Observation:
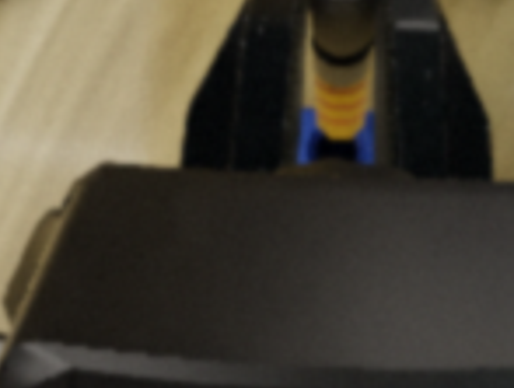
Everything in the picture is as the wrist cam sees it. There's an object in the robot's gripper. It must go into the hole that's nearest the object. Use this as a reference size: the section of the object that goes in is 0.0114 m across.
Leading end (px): (340, 117)
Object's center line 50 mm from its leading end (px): (342, 16)
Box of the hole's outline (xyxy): [308, 124, 363, 178]
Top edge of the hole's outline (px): (336, 123)
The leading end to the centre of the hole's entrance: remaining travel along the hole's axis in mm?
Hard to tell from nearly end-on: probably 15 to 37 mm. A look from the side would help.
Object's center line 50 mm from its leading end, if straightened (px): (341, 105)
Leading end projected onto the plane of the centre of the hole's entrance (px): (340, 120)
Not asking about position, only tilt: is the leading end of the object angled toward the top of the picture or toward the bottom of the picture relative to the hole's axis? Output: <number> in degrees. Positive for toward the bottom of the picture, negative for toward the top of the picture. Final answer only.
+19
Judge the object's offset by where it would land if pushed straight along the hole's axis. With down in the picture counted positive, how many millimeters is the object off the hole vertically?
-8 mm
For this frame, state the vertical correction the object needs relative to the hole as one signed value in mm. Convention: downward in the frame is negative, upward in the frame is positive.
-8 mm
